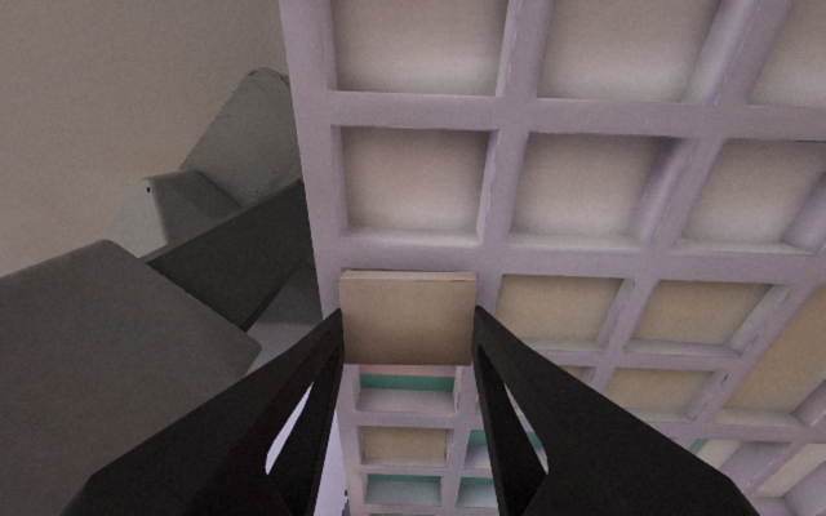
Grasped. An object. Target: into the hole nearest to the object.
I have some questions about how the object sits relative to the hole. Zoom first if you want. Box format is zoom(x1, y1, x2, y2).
zoom(360, 200, 580, 420)
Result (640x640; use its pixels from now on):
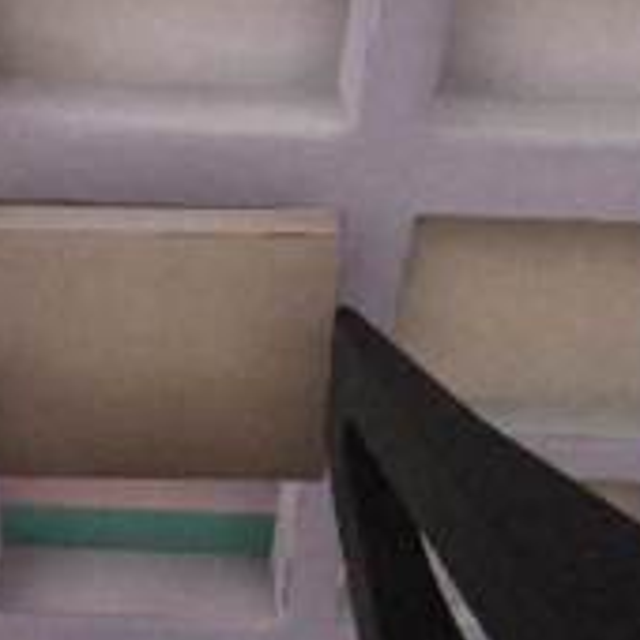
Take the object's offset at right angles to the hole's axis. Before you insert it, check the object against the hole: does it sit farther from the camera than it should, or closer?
Closer
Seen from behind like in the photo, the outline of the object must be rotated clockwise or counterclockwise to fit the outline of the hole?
clockwise
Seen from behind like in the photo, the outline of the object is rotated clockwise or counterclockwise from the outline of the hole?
counterclockwise
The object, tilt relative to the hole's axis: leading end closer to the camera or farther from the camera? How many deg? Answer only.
farther, 11.2 deg
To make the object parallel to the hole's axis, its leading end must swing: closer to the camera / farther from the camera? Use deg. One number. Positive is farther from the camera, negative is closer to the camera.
-11.2
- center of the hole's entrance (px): (142, 320)
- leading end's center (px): (141, 328)
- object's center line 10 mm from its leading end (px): (139, 361)
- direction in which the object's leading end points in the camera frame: [0.01, -0.26, 0.97]
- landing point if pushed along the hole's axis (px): (142, 307)
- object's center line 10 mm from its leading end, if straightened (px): (138, 374)
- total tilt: 11.2 deg
